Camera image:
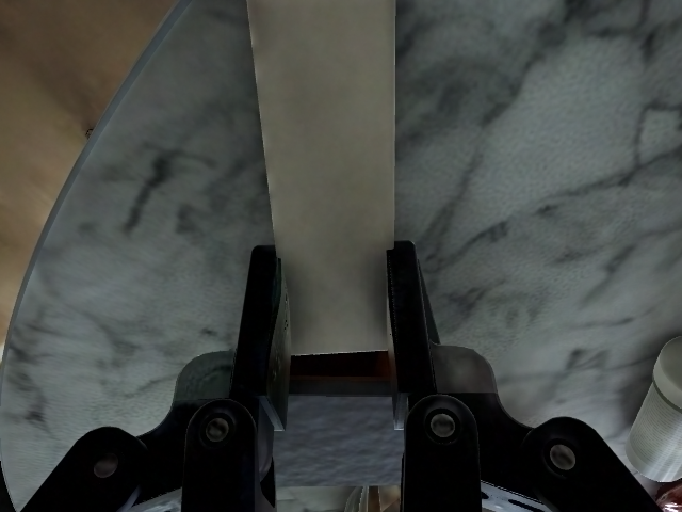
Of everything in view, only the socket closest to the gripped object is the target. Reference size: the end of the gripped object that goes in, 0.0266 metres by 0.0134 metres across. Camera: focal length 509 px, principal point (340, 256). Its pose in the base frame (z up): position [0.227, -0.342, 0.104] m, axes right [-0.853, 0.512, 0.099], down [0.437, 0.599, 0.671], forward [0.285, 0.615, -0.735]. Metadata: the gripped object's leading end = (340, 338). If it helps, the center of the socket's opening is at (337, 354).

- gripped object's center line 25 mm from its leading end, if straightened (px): (352, 268)

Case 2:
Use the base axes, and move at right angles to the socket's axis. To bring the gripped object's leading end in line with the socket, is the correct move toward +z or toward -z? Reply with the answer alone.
-z

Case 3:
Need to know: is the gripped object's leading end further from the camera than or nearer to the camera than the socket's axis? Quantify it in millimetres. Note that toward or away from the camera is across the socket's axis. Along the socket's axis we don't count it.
nearer, 2 mm
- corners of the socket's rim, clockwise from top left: (288, 333), (382, 335), (389, 376), (287, 375)

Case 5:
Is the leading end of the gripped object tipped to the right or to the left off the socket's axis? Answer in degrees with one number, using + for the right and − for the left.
11

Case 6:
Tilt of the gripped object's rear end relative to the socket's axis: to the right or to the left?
left
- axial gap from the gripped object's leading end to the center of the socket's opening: 10 mm
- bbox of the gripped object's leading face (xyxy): [287, 320, 394, 357]

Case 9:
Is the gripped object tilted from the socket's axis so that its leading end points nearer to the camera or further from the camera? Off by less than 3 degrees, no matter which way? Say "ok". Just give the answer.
nearer

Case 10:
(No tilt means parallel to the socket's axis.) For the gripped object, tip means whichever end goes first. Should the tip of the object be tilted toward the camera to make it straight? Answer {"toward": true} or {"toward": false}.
{"toward": false}

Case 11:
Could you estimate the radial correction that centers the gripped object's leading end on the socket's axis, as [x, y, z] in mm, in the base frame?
[-0.4, 0.3, -1.9]

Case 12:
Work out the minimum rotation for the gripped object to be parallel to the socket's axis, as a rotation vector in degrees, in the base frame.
[-12, 9, -7]
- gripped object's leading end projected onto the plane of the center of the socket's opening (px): (336, 360)
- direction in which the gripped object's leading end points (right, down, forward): [0.04, 0.89, 0.46]

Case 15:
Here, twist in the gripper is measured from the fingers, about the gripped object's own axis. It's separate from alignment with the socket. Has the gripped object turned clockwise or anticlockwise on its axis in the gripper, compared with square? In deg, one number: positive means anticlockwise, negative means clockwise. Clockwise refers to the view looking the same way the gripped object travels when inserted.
3

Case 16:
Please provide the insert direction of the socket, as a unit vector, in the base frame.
[0.61, 0.79, 0.00]
